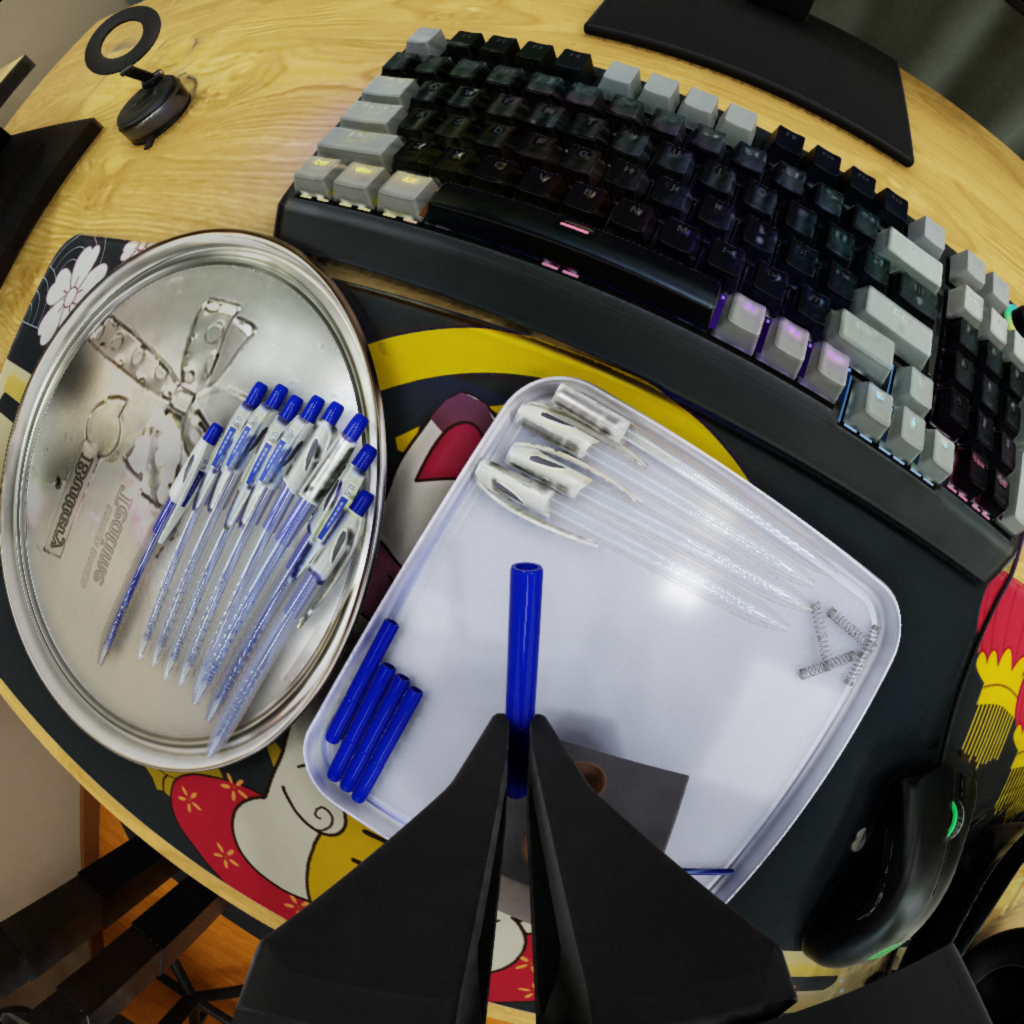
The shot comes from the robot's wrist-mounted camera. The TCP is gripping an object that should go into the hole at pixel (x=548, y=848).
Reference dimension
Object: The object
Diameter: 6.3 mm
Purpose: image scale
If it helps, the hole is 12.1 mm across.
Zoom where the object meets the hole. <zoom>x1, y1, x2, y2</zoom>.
<zoom>360, 660, 640, 940</zoom>
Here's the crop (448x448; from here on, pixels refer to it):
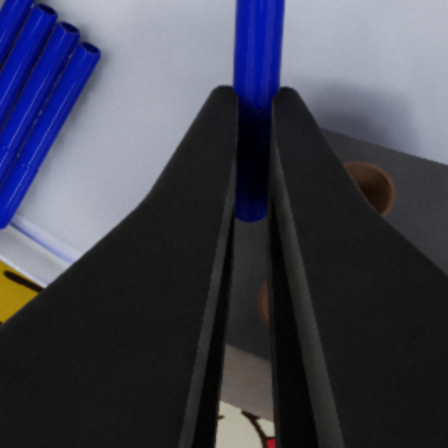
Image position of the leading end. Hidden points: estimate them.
[249, 213]
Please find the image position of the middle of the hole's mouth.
[301, 301]
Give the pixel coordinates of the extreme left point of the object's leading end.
[229, 213]
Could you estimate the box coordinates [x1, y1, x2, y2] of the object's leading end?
[229, 199, 270, 226]
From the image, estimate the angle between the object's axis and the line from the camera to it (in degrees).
46.6 degrees
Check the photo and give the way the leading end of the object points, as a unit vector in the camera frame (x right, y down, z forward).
[-0.03, 0.98, 0.19]
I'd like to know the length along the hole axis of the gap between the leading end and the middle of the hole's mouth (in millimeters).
19.0 mm
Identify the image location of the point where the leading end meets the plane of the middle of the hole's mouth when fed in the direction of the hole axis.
[259, 265]
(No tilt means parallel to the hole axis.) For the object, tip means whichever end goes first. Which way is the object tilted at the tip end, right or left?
Left
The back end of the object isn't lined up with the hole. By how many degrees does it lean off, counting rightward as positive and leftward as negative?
+8.0°
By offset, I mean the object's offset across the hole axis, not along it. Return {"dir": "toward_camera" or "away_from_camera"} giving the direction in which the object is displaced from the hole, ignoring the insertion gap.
{"dir": "away_from_camera"}
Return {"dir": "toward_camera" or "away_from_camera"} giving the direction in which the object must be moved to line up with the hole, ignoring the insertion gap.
{"dir": "toward_camera"}
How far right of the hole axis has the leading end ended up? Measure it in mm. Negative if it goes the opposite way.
-5.9
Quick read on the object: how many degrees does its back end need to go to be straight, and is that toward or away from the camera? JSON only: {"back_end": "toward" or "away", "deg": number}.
{"back_end": "toward", "deg": 17.1}
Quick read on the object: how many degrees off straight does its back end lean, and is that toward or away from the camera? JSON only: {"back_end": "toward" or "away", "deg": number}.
{"back_end": "away", "deg": 17.1}
